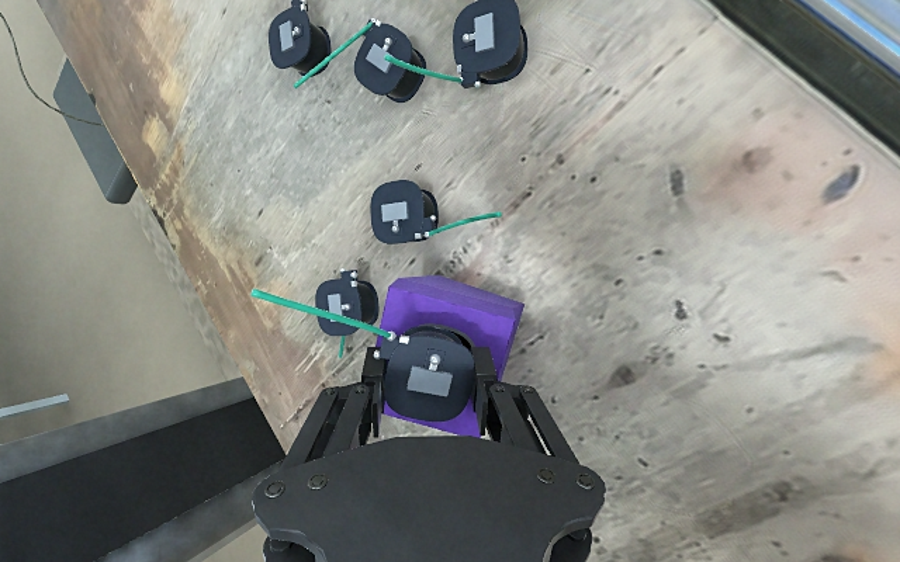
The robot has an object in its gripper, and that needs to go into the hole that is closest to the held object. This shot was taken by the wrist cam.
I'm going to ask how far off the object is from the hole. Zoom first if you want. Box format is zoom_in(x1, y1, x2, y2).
zoom_in(320, 250, 530, 460)
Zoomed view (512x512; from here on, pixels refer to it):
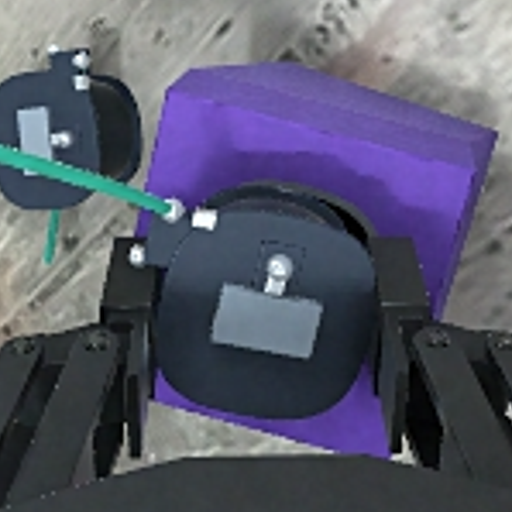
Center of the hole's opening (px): (285, 273)
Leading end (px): (263, 268)
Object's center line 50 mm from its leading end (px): (273, 408)
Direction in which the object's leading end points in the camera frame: [-0.08, -0.19, 0.98]
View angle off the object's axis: 22°
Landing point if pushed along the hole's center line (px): (267, 257)
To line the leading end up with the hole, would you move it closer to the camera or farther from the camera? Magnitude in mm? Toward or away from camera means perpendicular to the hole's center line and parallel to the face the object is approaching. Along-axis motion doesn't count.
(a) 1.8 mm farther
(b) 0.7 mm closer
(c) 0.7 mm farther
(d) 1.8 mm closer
a
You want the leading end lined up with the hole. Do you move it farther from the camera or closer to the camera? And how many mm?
Farther, 1.8 mm
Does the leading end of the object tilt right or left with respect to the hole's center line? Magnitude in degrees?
Left, 9°
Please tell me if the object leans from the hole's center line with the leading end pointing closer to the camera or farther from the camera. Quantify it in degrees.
Farther, 4°
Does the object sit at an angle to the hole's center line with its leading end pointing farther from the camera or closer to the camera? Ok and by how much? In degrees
Farther, 4°
